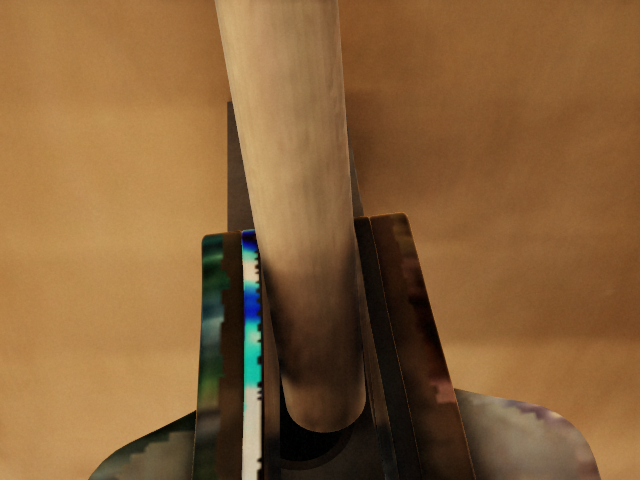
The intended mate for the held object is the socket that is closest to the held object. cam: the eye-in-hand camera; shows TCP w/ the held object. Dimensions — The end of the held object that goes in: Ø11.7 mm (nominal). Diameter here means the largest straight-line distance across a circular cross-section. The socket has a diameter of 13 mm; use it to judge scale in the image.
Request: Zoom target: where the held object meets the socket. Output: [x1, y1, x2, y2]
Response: [120, 110, 490, 480]
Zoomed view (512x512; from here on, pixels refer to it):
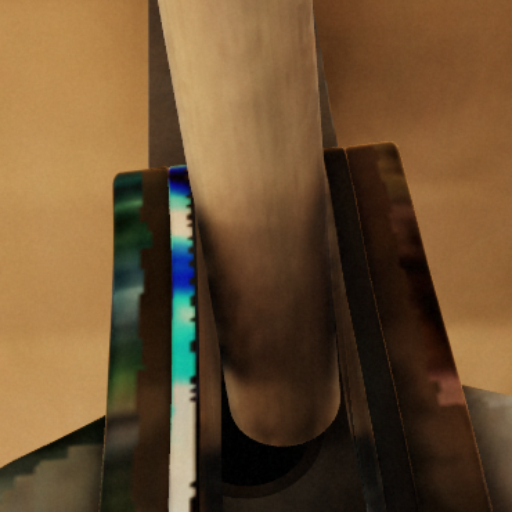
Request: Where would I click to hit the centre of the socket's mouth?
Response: (250, 427)
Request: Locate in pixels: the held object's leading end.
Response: (285, 404)
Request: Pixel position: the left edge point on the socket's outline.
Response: (188, 438)
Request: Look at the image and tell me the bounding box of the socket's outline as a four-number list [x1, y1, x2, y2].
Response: [188, 373, 311, 486]
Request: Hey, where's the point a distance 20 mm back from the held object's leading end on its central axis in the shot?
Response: (268, 265)
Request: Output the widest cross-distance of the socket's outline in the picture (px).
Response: 124
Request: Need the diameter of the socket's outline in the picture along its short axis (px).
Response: 111
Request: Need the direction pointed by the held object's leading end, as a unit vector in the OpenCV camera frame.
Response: [0.08, 0.78, 0.62]
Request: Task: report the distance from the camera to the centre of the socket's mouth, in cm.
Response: 11.0 cm
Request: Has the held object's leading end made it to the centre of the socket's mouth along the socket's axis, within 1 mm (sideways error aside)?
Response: Yes
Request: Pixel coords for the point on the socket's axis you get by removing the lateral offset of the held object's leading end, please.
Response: (249, 423)
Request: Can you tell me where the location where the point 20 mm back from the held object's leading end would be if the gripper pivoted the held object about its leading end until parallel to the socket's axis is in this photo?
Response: (270, 292)
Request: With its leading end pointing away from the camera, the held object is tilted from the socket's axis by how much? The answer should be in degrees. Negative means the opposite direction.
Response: -9
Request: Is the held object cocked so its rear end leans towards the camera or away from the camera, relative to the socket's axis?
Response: Away
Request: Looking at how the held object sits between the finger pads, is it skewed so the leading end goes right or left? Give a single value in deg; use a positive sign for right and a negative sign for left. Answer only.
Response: 0
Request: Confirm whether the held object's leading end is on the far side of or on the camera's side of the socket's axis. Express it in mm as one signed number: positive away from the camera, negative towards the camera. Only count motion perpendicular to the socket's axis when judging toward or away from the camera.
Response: 1
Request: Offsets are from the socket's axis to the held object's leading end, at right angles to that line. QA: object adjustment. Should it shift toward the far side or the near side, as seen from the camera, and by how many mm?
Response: Near side, 1 mm
